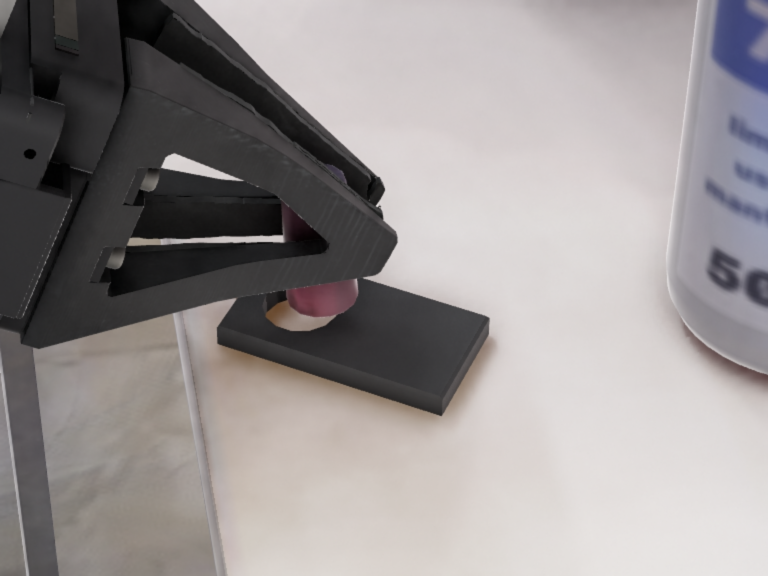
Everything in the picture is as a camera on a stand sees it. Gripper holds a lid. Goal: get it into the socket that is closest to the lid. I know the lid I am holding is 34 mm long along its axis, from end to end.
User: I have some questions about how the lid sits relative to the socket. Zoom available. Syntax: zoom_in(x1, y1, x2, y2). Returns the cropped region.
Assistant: zoom_in(210, 180, 410, 380)
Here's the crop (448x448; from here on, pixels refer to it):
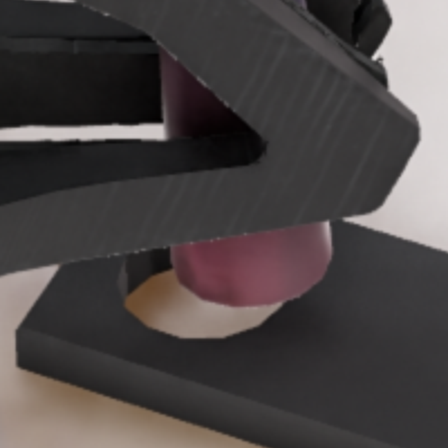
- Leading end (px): (252, 266)
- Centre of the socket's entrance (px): (203, 280)
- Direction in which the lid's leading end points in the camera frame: [0.05, 0.81, 0.59]
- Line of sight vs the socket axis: 46 deg
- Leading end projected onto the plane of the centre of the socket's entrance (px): (252, 317)
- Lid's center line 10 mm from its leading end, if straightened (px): (252, 196)

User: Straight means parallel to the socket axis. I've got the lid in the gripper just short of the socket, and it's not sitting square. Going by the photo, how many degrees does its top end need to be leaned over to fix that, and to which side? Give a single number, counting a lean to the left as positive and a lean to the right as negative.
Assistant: -4°

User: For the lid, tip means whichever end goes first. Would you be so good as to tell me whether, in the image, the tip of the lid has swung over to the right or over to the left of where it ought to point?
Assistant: It has swung 4° over to the right.

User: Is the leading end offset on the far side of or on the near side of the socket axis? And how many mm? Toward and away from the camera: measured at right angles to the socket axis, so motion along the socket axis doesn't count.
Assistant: 5.7 mm to the near side

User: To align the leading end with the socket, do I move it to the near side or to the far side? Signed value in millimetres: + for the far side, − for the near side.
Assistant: 5.7

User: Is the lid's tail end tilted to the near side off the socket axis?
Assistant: No

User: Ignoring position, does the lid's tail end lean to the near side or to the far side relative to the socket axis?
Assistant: Far side
